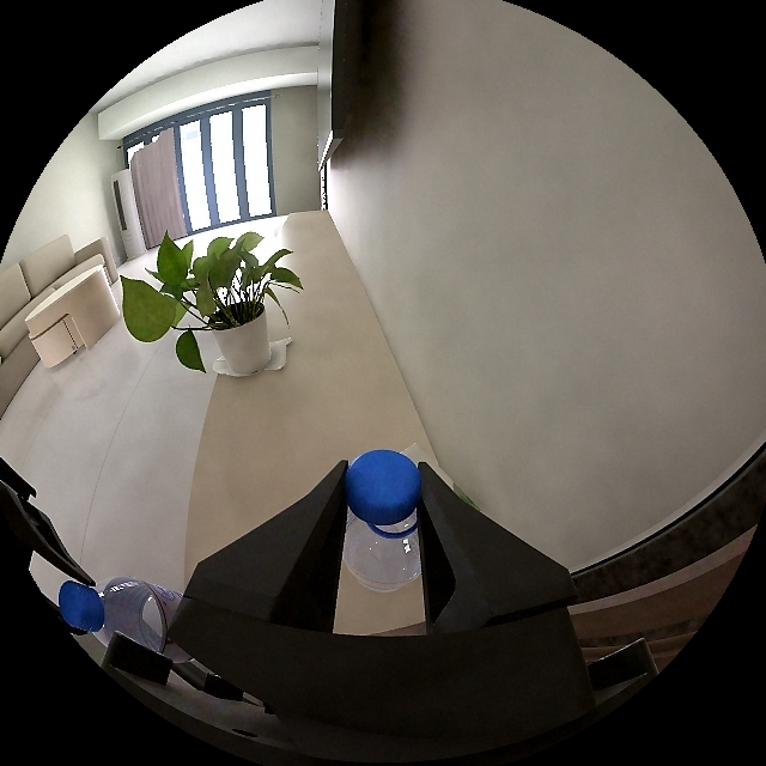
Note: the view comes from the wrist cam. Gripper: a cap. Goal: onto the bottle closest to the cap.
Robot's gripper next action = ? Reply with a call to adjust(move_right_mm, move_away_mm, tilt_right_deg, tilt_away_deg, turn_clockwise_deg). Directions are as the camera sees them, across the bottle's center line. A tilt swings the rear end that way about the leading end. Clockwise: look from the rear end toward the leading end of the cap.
adjust(5.8, 4.3, 1, -9, 0)
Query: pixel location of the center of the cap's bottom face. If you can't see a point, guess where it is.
(382, 494)
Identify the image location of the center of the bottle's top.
(395, 500)
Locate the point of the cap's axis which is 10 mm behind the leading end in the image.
(383, 480)
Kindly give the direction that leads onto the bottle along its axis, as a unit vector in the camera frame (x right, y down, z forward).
[-0.03, 0.73, 0.68]
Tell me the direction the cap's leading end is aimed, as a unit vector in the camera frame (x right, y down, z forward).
[-0.03, 0.83, 0.56]
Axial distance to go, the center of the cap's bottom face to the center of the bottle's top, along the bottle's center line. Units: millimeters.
15.1 mm
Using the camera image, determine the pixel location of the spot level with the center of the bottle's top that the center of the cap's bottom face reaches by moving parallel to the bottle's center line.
(381, 507)
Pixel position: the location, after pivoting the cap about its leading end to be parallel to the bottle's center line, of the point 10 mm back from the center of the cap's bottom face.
(383, 483)
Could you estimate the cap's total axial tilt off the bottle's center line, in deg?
9°
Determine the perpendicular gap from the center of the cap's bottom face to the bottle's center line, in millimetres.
7.2 mm
